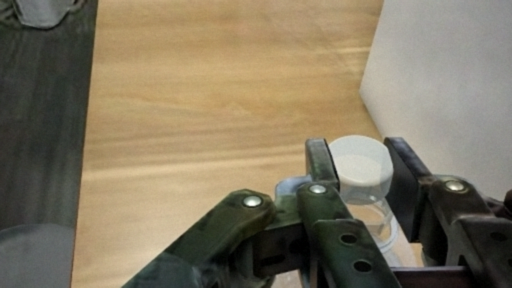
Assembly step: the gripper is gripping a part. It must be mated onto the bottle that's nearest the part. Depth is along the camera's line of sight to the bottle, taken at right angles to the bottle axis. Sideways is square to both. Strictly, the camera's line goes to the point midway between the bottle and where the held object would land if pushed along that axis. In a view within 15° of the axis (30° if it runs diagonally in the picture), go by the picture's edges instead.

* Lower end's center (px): (355, 178)
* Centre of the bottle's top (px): (368, 203)
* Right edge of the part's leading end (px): (389, 188)
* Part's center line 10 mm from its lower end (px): (358, 159)
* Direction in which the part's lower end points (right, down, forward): [0.04, 0.73, 0.68]
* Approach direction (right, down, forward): [-0.05, 0.69, 0.72]
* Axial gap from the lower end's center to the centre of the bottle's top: 7 mm
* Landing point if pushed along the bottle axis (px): (351, 189)
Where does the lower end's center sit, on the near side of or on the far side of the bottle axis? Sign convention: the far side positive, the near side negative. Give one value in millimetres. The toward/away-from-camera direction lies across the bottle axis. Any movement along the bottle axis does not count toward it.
3
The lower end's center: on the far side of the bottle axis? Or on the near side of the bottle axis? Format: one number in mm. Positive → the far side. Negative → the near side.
3
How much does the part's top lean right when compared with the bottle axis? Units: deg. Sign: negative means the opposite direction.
-6
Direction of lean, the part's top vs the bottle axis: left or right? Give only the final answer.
Left
